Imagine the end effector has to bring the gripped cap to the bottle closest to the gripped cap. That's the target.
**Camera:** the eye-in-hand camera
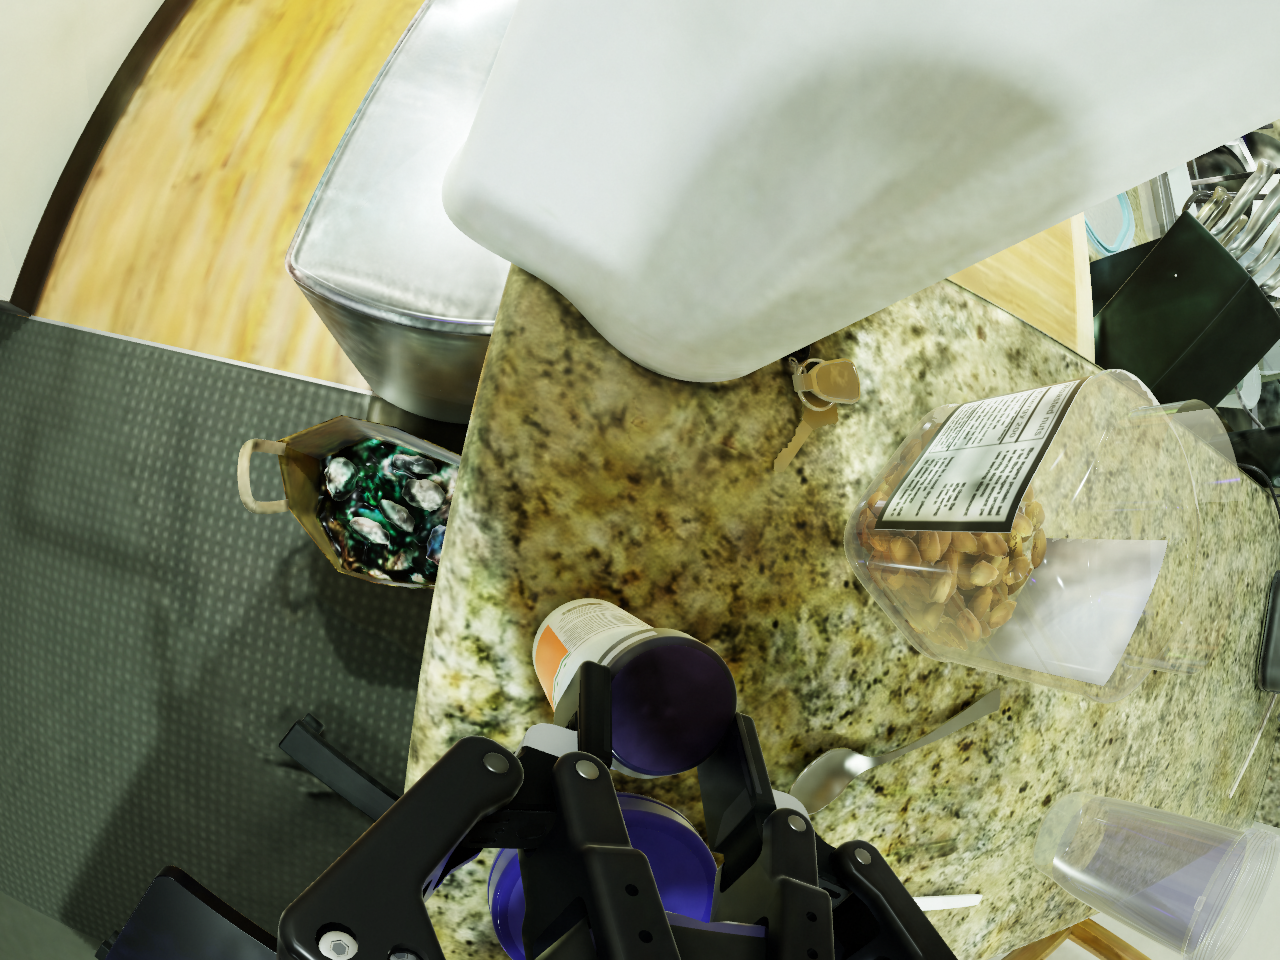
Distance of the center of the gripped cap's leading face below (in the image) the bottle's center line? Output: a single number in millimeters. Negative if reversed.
-11

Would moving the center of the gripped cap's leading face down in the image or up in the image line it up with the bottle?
down
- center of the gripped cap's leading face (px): (654,695)
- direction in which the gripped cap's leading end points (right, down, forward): [-0.25, 0.05, 0.97]
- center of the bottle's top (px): (654,724)
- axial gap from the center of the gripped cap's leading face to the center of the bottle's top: 6 mm
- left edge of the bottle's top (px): (594,729)
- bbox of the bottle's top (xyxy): [596, 668, 709, 777]
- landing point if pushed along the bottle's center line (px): (648,689)
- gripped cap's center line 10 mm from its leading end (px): (664,705)

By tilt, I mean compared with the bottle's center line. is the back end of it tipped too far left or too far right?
left
